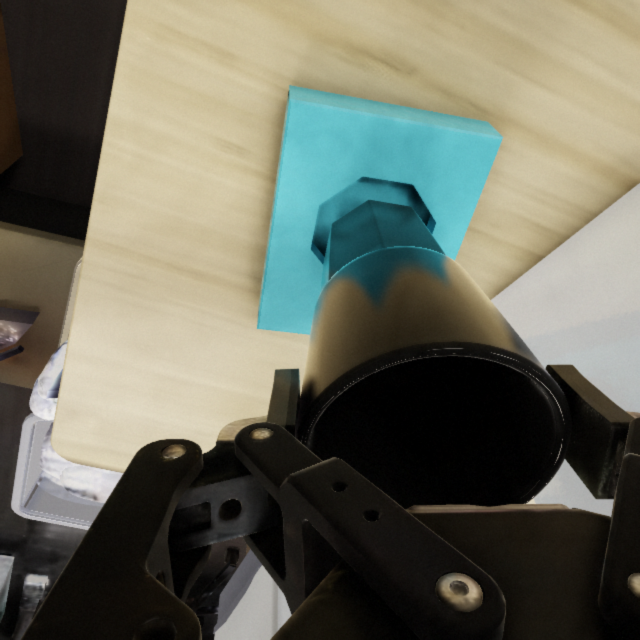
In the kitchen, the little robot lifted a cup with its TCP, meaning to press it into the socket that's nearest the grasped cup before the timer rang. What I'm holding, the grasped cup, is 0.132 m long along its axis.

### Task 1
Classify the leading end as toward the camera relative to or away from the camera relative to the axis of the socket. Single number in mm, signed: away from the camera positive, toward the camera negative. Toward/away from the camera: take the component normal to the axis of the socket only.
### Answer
6.7
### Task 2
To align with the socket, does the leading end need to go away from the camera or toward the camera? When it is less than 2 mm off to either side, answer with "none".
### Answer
toward
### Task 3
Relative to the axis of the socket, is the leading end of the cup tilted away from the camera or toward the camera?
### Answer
away
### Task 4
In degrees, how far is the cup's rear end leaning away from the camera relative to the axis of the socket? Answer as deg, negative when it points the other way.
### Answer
-4
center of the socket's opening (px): (372, 236)
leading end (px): (377, 250)
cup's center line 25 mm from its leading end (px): (383, 275)
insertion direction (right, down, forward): [-0.05, -0.61, 0.79]
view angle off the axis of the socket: 30 degrees
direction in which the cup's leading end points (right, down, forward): [-0.02, -0.55, 0.83]
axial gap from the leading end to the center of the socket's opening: 3.3 mm
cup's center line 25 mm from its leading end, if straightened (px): (384, 278)
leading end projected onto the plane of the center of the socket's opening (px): (376, 247)
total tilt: 4 degrees
